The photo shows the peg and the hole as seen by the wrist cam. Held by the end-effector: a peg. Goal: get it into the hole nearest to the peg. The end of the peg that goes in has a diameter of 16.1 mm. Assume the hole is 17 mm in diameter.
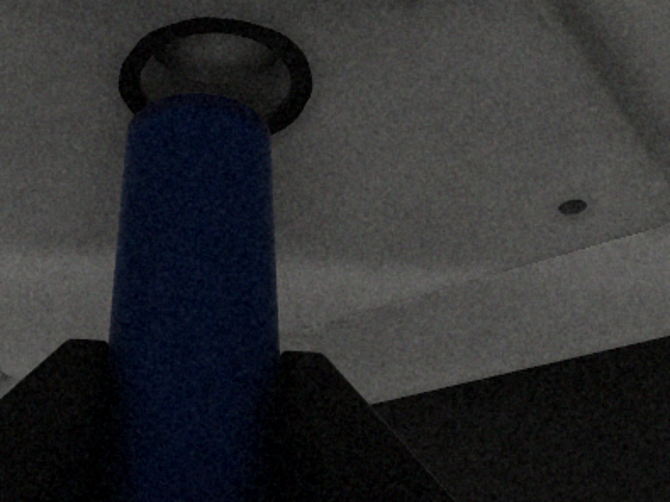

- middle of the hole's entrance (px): [214, 86]
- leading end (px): [198, 136]
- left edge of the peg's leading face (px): [125, 134]
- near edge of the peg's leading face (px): [199, 88]
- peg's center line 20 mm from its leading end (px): [193, 298]
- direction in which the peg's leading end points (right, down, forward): [0.06, -0.76, 0.64]
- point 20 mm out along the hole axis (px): [210, 236]
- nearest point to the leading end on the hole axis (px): [213, 127]
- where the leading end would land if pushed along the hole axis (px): [199, 95]

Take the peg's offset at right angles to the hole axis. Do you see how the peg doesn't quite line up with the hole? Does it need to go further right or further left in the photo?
It needs to go further right.

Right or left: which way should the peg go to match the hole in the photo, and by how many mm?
Right, 1.7 mm

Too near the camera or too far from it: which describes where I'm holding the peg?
Too far from it.

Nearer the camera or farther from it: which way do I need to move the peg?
Nearer the camera.
